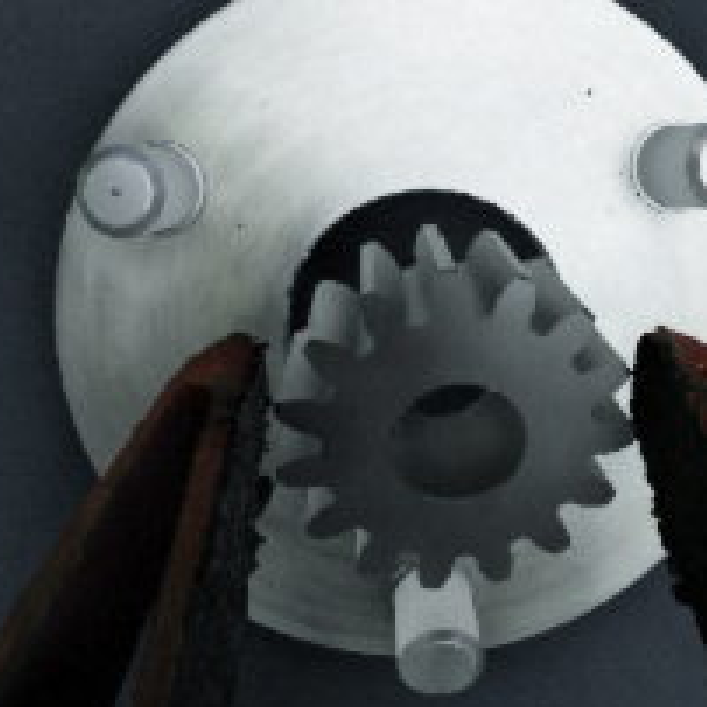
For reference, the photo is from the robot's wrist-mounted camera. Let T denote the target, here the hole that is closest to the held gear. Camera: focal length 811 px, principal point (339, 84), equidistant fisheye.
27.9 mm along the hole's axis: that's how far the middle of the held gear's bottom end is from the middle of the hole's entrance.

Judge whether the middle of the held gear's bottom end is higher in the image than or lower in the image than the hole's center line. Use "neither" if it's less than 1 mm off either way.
neither

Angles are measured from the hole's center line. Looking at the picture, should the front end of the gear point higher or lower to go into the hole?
lower

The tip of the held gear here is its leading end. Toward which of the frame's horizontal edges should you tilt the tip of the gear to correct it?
Toward the bottom edge

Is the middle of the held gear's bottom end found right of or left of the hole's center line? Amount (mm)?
0.2 mm left
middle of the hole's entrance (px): (427, 332)
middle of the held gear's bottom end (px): (439, 367)
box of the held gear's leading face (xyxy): [292, 224, 583, 493]
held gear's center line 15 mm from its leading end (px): (450, 409)
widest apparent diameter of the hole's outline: 284 px
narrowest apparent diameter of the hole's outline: 271 px
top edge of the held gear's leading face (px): (442, 223)
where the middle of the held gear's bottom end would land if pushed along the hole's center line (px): (426, 329)
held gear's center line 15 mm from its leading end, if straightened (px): (449, 396)
